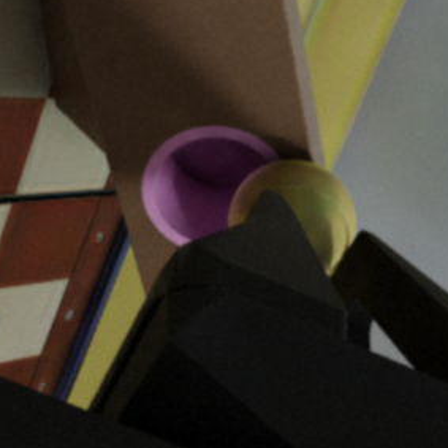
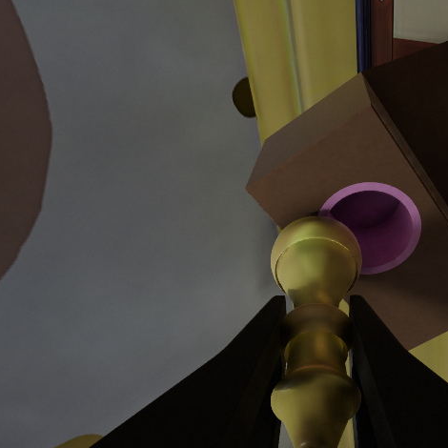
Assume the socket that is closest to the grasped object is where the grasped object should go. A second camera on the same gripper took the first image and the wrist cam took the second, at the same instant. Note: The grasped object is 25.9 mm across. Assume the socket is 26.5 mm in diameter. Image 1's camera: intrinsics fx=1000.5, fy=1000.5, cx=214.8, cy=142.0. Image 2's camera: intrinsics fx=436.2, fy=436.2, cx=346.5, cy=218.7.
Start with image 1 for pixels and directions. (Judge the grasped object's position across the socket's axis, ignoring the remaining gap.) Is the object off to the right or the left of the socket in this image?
The right

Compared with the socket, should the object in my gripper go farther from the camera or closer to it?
It should go closer to the camera.
